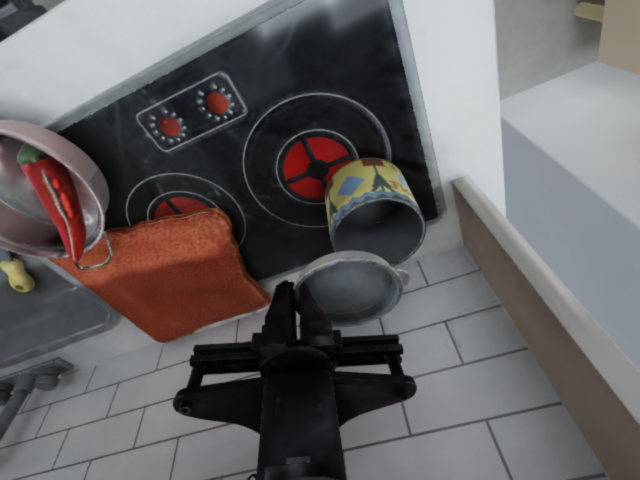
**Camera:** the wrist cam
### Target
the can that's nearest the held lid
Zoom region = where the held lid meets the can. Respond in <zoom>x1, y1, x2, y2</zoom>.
<zoom>190, 90, 450, 350</zoom>
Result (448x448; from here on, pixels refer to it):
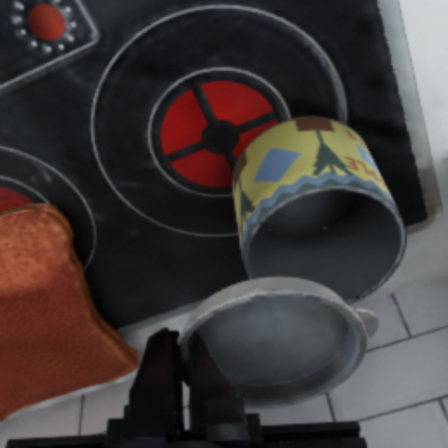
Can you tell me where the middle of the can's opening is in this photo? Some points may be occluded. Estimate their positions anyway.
[324, 254]
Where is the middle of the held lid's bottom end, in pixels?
[267, 334]
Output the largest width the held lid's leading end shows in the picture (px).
168 px
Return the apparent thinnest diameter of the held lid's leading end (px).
104 px
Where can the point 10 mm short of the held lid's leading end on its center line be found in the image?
[271, 358]
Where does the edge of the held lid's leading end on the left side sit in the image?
[187, 350]
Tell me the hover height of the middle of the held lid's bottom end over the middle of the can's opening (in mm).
33.0 mm
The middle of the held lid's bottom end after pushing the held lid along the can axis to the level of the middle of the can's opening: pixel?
[257, 270]
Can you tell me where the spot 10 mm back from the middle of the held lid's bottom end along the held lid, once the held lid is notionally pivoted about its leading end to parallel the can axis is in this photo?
[271, 357]
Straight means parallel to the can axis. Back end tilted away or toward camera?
away
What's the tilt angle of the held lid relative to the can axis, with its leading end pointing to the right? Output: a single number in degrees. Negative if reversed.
1
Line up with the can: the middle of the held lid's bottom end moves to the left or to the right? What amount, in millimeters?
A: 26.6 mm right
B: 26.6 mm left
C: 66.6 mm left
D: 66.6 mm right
A
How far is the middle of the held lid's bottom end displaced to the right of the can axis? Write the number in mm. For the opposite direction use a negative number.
-26.6
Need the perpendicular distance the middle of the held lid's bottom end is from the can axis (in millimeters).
26.6 mm
